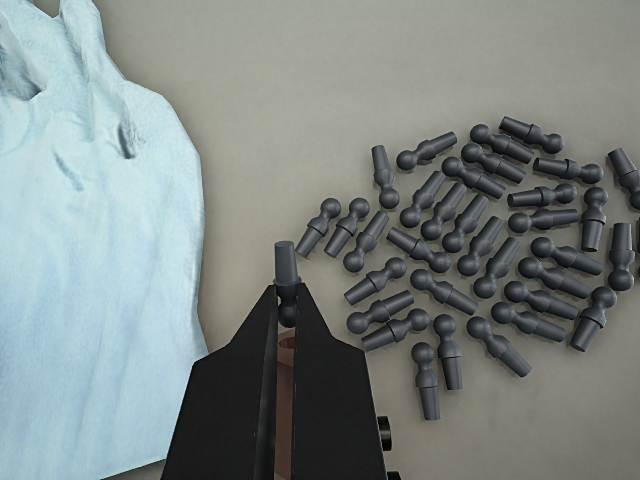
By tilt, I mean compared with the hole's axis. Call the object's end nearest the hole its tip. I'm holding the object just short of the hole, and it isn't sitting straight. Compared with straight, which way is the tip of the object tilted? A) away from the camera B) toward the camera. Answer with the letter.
A
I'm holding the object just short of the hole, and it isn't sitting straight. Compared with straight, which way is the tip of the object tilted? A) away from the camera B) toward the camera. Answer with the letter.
A
